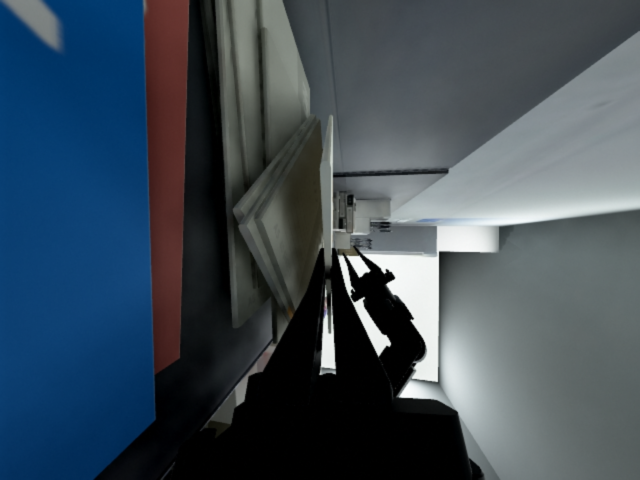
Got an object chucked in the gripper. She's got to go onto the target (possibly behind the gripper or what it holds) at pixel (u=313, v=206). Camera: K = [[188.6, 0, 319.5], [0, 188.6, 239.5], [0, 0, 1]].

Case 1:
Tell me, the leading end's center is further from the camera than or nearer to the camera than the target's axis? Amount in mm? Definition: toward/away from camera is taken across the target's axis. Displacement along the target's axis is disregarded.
Can't tell exactly from this view: somewhere between 3 mm nearer and 19 mm further. A closer look or another angle would help.

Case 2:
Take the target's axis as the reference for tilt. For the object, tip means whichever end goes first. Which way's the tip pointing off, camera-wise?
Toward the camera.

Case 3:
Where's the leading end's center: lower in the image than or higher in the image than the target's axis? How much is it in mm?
2 mm higher

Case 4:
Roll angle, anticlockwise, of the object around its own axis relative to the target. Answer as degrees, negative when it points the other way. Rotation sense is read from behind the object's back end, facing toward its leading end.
-5.4

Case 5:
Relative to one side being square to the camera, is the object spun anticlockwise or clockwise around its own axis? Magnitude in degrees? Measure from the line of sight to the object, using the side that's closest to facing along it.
27.0 degrees anticlockwise
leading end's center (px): (328, 204)
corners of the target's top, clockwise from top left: (320, 117), (327, 202), (303, 329), (261, 219)
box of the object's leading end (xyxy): [319, 115, 330, 333]
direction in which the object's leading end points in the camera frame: [-1.00, 0.01, 0.08]
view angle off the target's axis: 78.8 degrees
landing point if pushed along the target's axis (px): (314, 204)
